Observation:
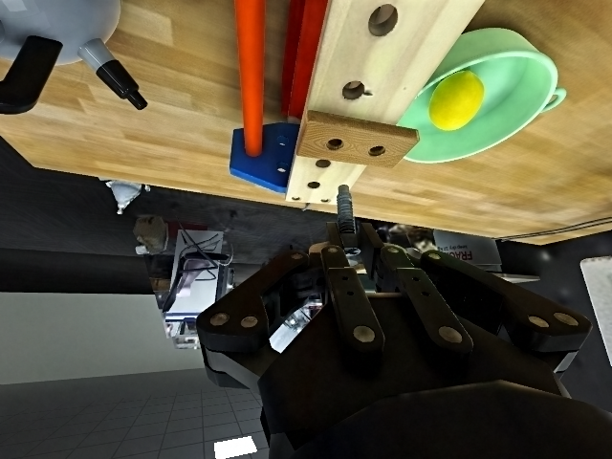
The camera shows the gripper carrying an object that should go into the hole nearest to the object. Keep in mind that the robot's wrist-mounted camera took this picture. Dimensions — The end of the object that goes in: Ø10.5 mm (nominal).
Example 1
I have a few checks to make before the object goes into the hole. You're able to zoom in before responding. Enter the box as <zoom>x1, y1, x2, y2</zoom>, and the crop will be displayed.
<zoom>280, 80, 420, 220</zoom>
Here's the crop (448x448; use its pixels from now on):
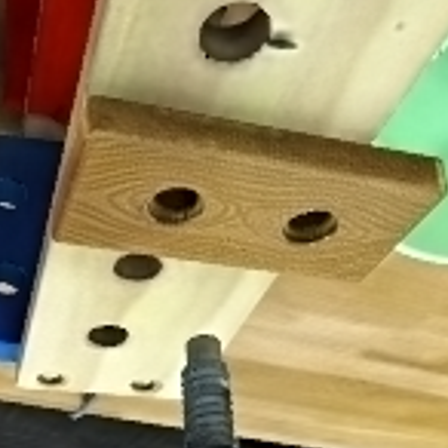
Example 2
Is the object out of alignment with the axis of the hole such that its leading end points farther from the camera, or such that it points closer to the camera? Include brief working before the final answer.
If it were straight, the object would be seen about 61° from end-on
It's seen about 56° from end-on
Its tail end leans 61 - 56 = 5° closer to the camera, so its leading end points farther from the camera
=> Farther
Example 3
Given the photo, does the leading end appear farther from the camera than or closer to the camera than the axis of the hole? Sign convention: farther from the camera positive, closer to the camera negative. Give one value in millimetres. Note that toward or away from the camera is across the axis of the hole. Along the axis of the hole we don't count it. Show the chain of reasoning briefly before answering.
Leading end at (202,343), hole at (175,207)
Gap along the axis ≈ 33.1 mm
Pushed straight in, it lands at (193,227)
Its miss has a component of 21.7 px farther from the camera
Scale that way ≈ 2.58 px/mm
Offset = 21.7 / 2.58 = 8.4 mm
=> +8.4
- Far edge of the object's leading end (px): (203,353)
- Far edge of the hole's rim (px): (177,224)
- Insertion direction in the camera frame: [-0.02, -0.94, 0.34]
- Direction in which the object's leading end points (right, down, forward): [0.00, -0.91, 0.42]
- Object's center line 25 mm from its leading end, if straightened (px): (210,440)
